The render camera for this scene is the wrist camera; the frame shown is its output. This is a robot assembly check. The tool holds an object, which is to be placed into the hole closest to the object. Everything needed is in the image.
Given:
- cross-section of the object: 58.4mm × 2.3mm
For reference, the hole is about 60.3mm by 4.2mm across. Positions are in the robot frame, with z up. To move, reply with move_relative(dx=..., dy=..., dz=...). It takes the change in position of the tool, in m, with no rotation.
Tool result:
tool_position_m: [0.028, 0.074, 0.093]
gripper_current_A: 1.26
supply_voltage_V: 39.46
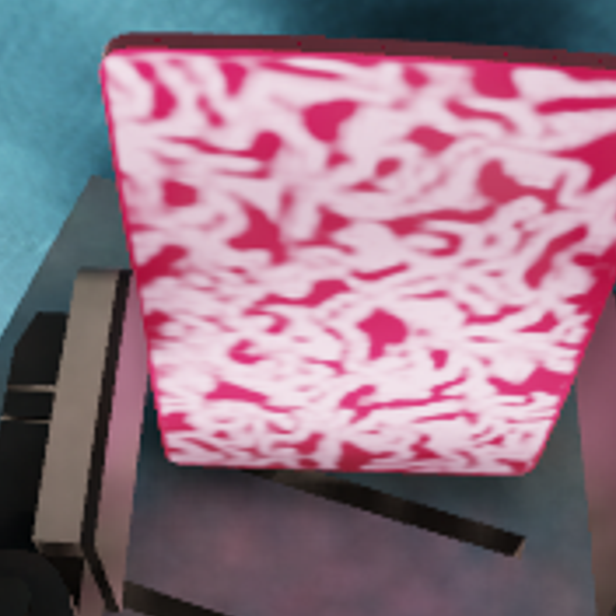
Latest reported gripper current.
1.26 A

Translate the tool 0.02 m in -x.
move_relative(dx=-0.020, dy=0.000, dz=0.000)
